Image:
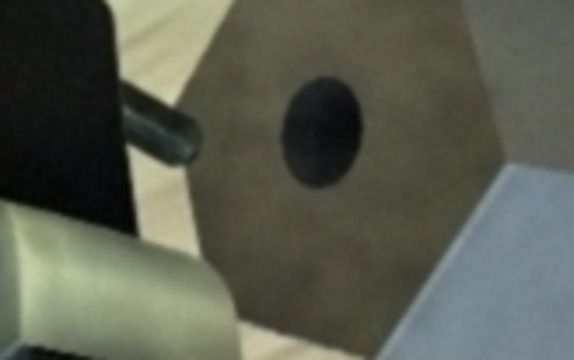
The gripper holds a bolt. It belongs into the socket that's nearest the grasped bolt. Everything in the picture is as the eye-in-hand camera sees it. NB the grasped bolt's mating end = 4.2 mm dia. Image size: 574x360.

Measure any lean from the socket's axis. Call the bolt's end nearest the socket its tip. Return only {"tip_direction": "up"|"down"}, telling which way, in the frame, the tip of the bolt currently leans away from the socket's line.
{"tip_direction": "down"}

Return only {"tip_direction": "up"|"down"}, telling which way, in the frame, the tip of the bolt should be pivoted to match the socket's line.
{"tip_direction": "up"}

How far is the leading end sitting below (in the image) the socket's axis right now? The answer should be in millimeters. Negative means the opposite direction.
2.9

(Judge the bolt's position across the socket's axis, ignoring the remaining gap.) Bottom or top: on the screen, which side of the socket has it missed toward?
bottom

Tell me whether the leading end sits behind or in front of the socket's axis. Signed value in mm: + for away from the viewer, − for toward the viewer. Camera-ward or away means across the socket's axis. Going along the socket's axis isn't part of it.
2.2

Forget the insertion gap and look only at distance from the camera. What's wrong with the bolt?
Too far from the camera.

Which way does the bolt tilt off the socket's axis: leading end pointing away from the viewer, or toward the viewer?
Toward
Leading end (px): [191, 148]
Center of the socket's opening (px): [321, 132]
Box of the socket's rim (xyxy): [280, 76, 363, 189]
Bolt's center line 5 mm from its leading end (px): [141, 120]
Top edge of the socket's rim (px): [329, 75]
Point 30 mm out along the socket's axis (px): [22, 81]
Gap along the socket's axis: 11.4 mm
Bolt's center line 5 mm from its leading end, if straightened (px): [142, 140]
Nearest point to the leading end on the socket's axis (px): [215, 114]
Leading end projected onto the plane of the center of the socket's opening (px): [297, 164]
